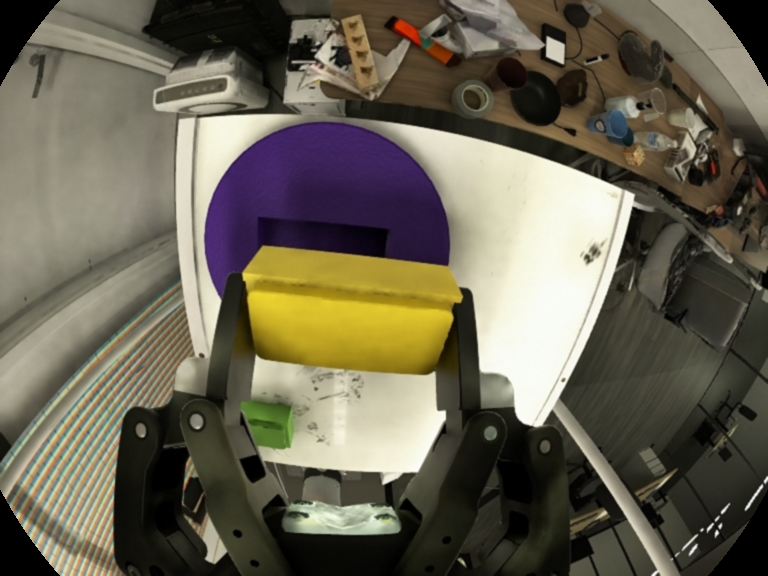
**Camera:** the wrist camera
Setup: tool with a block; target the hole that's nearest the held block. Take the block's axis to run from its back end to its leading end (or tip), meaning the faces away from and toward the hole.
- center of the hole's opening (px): [320, 255]
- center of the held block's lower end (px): [351, 295]
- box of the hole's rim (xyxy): [257, 216, 391, 294]
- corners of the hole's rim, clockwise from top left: [257, 216], [391, 229], [381, 294], [258, 281]
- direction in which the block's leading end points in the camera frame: [-0.04, -0.52, 0.85]
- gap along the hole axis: 46.2 mm
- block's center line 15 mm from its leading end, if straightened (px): [349, 315]
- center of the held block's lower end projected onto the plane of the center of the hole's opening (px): [355, 255]
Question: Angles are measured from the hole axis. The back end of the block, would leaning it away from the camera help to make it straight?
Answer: No
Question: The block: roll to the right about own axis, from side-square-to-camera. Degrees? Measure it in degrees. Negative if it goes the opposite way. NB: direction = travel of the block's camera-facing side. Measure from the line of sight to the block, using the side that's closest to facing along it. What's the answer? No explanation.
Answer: 1
